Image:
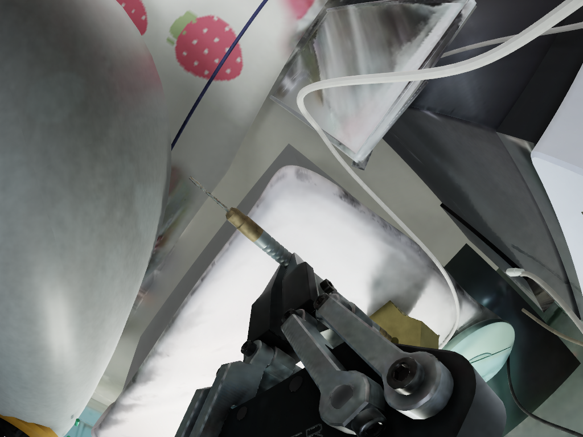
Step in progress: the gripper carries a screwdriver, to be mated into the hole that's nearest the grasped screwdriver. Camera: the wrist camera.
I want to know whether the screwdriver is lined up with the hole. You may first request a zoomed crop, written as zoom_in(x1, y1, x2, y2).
zoom_in(340, 290, 440, 390)
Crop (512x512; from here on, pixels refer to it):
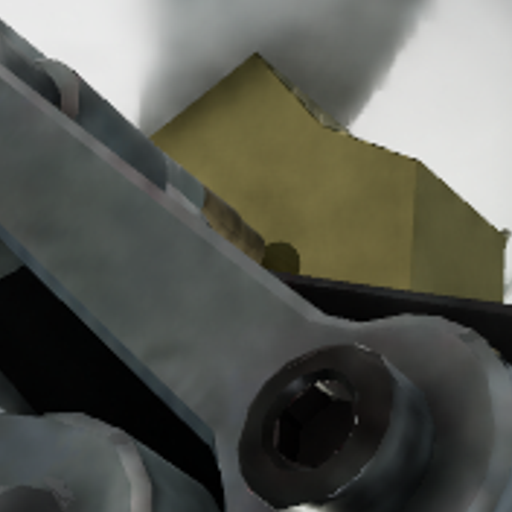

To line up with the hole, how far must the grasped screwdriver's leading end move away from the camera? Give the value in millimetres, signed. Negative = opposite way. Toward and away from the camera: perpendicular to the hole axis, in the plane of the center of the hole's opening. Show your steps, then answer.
Leading end at (246, 258), hole at (271, 272)
Gap along the axis ≈ 10.5 mm
Pushed straight in, it lands at (284, 284)
Its miss has a component of 17.7 px toward the camera
Scale that way ≈ 5.35 px/mm
Offset = 17.7 / 5.35 = 3.3 mm
Answer: 3.3

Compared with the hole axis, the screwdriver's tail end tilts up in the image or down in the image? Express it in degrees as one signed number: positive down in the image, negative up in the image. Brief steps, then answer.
Leading end at (246, 258)
10 mm back along its center line: (209, 229)
If it were straight, that would be at (208, 231)
The difference has a component of 2.5 px up in the image
At about 7.63 px/mm, that's 2.5 / 7.63 = 0.3 mm
Its tail end leans asin(0.3 / 10) = 2° that way, so its leading end points down in the image
Answer: -2

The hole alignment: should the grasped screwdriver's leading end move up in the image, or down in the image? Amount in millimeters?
Up, 0.3 mm
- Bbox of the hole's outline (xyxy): [243, 241, 300, 303]
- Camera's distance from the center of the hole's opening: 22.9 cm
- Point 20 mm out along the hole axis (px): (196, 220)
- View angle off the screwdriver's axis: 40°
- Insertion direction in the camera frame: [0.71, 0.60, 0.37]
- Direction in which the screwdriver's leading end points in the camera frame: [0.69, 0.63, 0.36]
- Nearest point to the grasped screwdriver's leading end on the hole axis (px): (233, 246)
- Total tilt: 2°
